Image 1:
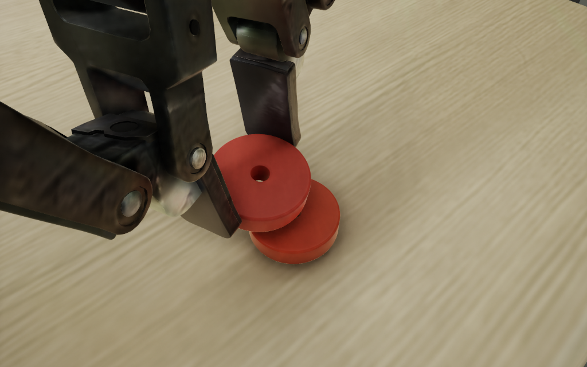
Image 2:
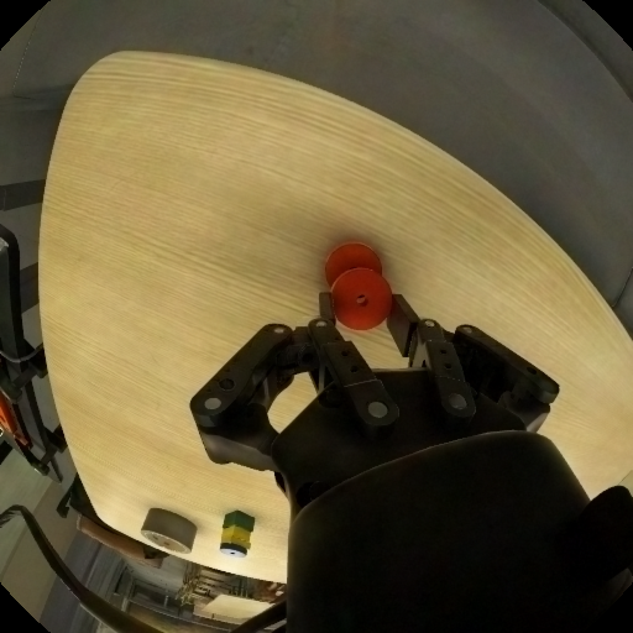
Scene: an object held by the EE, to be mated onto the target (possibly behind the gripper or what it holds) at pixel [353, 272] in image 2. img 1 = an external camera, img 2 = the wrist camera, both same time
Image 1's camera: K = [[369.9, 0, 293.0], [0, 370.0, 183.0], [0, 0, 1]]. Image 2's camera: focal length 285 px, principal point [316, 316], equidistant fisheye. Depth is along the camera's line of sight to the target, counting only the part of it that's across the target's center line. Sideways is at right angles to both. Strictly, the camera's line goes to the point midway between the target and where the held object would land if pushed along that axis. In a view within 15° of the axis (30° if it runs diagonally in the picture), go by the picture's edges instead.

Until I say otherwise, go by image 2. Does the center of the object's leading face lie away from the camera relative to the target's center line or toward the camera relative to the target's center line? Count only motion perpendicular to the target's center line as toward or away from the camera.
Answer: away
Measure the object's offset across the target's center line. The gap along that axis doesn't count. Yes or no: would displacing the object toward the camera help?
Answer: Yes
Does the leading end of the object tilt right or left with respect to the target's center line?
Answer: left
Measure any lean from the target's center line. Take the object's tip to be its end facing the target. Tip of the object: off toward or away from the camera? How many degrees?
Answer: Away, 8°
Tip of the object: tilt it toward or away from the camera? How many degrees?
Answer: Toward, 8°
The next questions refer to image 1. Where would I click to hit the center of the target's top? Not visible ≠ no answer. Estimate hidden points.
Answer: [293, 210]
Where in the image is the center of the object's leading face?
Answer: [258, 187]
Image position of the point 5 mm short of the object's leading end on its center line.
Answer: [259, 180]
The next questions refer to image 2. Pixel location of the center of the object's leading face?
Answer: [359, 297]
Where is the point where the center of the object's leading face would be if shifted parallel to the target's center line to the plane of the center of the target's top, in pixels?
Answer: [357, 291]
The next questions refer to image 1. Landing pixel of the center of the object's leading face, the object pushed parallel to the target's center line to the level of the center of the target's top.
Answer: [260, 204]
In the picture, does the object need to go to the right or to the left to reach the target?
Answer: It needs to go to the right.
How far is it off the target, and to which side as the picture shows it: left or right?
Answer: 12.5 mm to the left
